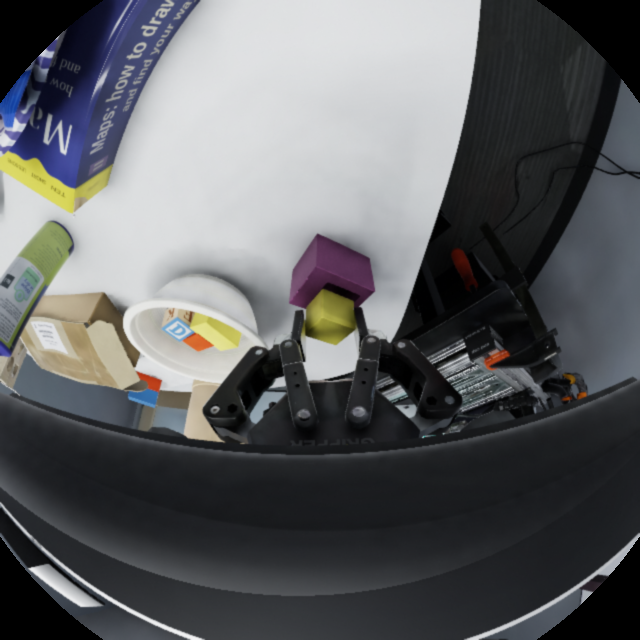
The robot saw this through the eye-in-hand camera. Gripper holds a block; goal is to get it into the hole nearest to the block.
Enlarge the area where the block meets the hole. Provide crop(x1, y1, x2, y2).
crop(290, 260, 390, 360)
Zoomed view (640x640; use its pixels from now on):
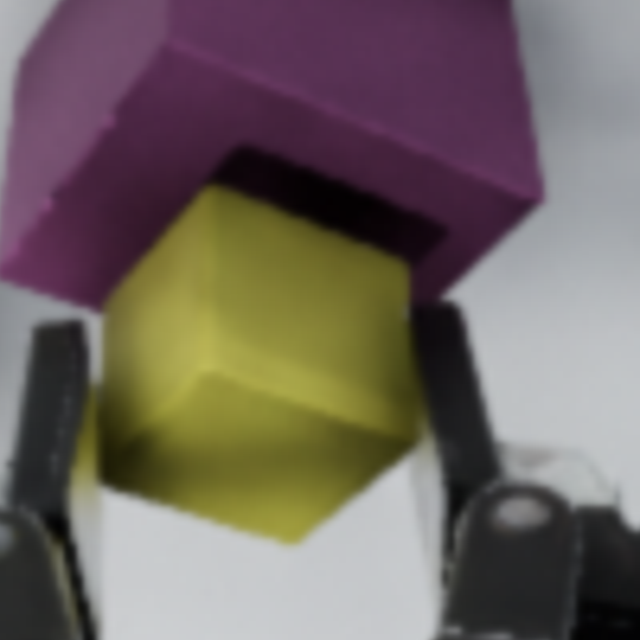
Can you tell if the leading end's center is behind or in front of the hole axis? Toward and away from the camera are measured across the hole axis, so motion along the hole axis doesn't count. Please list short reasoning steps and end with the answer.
Leading end at [254, 280], hole at [286, 254]
Gap along the axis ≈ 1.2 mm
Pushed straight in, it lands at [253, 272]
Its miss has a component of 17.5 px away from the viewer
Scale that way ≈ 5.19 px/mm
Offset = 17.5 / 5.19 = 3.4 mm
Answer: behind
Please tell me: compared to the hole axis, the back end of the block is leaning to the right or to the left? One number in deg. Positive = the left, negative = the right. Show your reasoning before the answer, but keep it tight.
Leading end at [254, 280]
20 mm back along its center line: [253, 412]
If it were straight, that would be at [255, 411]
The difference has a component of 2.0 px to the left
At about 8.52 px/mm, that's 2.0 / 8.52 = 0.2 mm
Its back end leans asin(0.2 / 20) = 1° that way, so its leading end points to the right
Answer: 1
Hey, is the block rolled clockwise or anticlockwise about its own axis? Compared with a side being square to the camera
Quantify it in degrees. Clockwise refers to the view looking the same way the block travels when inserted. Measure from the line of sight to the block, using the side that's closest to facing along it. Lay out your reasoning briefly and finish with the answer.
Across its leading end, its midline runs from [152, 241] to [350, 317]
Square to the camera, that would run from [138, 280] to [369, 280]
So it's rolled about 31° clockwise
Answer: clockwise, 31°
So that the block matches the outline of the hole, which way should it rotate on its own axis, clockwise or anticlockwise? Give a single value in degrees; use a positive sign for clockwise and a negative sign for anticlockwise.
-1
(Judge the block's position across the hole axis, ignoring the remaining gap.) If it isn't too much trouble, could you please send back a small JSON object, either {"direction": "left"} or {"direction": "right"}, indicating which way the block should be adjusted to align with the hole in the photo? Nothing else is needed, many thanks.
{"direction": "right"}
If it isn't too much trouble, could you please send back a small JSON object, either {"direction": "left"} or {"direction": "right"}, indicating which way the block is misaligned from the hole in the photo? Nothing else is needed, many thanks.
{"direction": "left"}
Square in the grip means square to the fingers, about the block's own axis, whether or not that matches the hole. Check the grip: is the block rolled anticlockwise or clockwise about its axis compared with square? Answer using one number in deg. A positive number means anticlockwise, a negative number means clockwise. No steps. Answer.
-34
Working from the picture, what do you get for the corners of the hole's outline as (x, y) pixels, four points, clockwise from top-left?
[239, 140], [455, 228], [326, 353], [122, 280]
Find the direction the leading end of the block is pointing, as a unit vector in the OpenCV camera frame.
[0.02, -0.81, 0.58]
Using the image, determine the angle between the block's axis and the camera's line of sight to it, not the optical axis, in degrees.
51°
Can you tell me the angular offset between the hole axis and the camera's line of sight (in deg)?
50°
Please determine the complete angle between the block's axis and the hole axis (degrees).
1°
